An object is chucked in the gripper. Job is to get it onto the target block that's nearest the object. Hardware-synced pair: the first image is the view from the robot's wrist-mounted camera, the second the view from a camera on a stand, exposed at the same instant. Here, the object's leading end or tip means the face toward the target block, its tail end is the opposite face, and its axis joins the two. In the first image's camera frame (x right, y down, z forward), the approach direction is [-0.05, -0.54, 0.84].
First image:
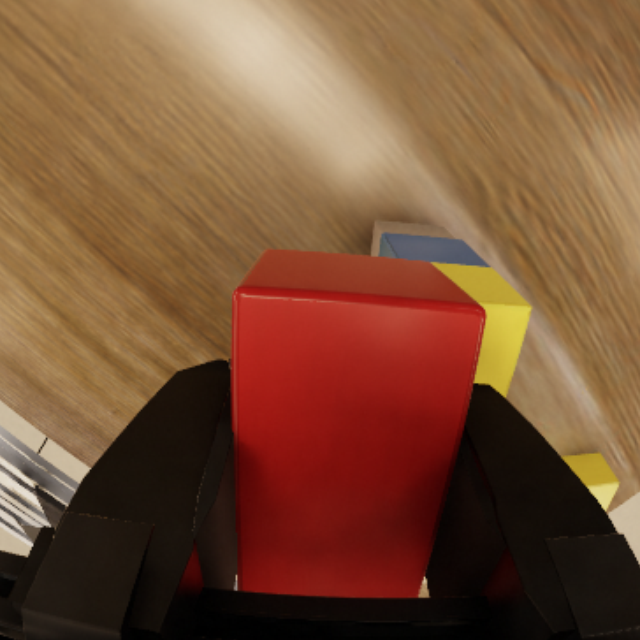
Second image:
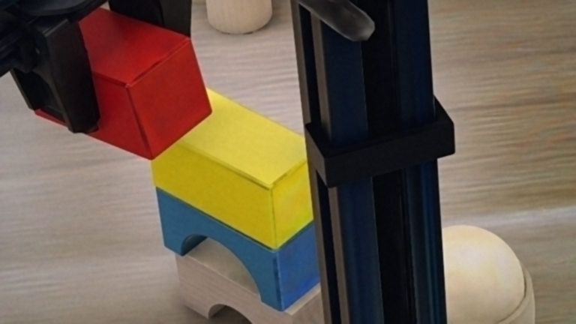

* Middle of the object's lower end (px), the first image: (334, 409)
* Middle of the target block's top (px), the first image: (455, 406)
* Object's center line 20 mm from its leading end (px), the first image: (338, 467)
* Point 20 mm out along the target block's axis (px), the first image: (477, 456)
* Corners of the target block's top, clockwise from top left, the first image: (420, 297), (535, 306), (478, 486), (385, 488)
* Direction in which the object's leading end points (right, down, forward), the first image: [-0.01, -0.40, 0.92]
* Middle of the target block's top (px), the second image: (233, 134)
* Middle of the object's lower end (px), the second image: (123, 114)
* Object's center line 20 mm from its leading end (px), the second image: (107, 66)
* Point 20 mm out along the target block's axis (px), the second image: (228, 89)
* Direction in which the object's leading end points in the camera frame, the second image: [0.22, 0.79, 0.57]
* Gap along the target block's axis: 23.9 mm
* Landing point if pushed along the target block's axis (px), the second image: (131, 168)
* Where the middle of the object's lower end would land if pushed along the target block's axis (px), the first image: (327, 350)

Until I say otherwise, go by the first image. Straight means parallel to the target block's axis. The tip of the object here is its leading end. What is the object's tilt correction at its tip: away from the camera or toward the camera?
The tip needs 9° toward the camera.

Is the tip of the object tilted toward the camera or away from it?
away

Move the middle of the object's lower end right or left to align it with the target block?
Right

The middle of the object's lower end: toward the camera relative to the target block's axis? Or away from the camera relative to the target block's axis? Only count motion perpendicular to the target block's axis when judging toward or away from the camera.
Toward

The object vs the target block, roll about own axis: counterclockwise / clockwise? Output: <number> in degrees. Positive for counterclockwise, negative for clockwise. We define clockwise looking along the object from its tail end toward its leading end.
-1
